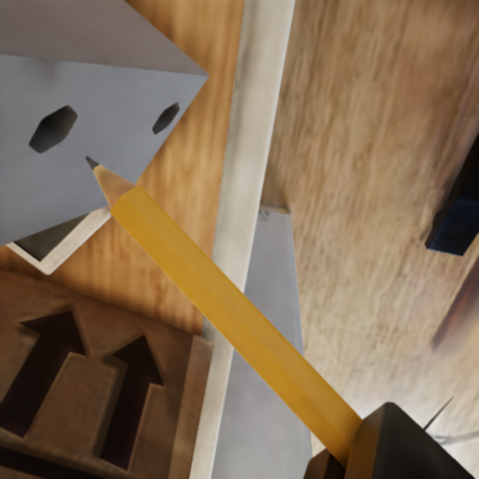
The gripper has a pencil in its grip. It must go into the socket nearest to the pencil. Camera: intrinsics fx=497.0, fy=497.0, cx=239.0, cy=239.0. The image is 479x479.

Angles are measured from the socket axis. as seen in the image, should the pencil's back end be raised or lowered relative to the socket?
it should be raised.

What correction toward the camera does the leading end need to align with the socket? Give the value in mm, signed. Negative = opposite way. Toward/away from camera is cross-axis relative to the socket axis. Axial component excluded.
-3.9

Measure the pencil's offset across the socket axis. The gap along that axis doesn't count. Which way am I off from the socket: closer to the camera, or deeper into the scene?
Closer to the camera.

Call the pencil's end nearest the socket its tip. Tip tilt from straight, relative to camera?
7° away from the camera.

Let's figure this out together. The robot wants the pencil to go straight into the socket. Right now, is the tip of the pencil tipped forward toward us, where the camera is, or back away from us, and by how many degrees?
Back away from us, 7 degrees.
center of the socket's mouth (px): [54, 129]
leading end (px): [86, 156]
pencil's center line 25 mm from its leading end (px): [176, 253]
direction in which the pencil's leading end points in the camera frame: [-0.68, -0.71, 0.17]
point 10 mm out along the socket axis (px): [92, 163]
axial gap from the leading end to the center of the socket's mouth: 9.8 mm
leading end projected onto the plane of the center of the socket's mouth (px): [47, 122]
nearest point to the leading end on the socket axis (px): [91, 163]
